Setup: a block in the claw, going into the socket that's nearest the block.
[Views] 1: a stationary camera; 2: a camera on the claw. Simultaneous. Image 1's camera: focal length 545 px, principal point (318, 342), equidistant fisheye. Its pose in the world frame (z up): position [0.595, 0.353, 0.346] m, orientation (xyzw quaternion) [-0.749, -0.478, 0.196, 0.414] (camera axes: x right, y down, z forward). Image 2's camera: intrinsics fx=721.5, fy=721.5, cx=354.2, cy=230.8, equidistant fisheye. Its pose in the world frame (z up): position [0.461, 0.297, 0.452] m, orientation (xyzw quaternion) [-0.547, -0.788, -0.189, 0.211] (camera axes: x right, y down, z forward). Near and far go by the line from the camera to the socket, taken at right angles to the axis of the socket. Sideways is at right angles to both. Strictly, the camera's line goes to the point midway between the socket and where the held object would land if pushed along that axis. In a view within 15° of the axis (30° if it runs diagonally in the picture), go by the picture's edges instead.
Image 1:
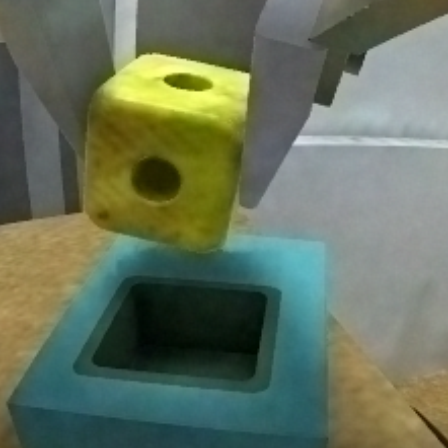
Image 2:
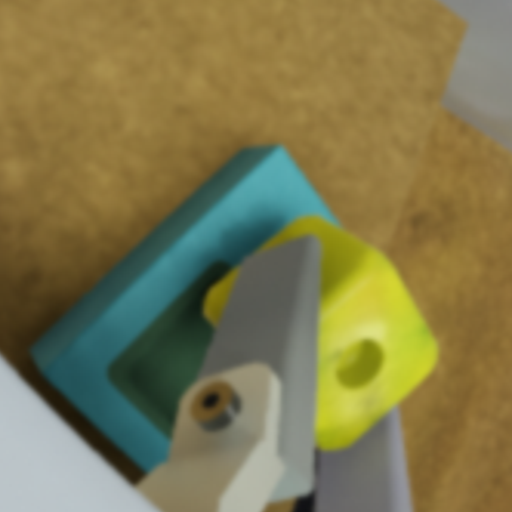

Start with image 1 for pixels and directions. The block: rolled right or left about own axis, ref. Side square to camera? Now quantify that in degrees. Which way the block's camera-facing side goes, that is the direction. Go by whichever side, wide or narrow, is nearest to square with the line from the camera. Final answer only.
Left, 12 degrees
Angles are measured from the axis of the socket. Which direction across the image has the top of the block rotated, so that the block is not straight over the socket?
Right
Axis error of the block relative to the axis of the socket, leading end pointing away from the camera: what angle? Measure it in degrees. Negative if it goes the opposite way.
11
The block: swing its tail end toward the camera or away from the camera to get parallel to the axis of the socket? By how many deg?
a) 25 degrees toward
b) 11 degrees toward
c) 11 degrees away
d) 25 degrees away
c
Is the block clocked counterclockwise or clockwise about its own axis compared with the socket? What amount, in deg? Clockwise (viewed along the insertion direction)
Clockwise, 1 degree
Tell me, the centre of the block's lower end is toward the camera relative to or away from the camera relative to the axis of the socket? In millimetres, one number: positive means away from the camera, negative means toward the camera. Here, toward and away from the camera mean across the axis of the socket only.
25
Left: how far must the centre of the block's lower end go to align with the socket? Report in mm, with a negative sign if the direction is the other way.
-3
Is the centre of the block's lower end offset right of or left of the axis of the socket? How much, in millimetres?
Left, 3 mm
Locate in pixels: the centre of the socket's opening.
(185, 325)
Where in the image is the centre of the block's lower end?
(168, 208)
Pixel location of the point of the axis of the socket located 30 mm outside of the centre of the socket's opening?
(182, 214)
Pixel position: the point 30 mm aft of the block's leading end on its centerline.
(184, 105)
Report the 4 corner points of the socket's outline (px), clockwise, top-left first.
(134, 281), (268, 292), (253, 382), (87, 365)
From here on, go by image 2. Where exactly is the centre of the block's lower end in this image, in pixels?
(285, 301)
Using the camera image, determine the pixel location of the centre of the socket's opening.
(214, 370)
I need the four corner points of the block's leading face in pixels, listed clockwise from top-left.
(193, 298), (306, 206), (366, 303), (267, 388)
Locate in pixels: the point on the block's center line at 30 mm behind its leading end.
(345, 352)
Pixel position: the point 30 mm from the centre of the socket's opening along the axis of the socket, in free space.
(259, 399)
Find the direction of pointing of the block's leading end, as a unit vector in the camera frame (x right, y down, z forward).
[-0.52, -0.30, 0.80]
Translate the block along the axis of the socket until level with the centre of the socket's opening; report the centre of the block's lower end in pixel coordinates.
(250, 289)
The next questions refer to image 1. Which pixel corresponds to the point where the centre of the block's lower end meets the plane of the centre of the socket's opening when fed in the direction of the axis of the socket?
(170, 278)
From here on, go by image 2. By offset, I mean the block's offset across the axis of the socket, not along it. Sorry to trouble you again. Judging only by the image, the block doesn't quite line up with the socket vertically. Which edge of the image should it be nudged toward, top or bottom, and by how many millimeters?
Bottom, 25 mm
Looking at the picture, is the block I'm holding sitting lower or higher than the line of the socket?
higher
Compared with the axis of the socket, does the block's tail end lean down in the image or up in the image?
Down
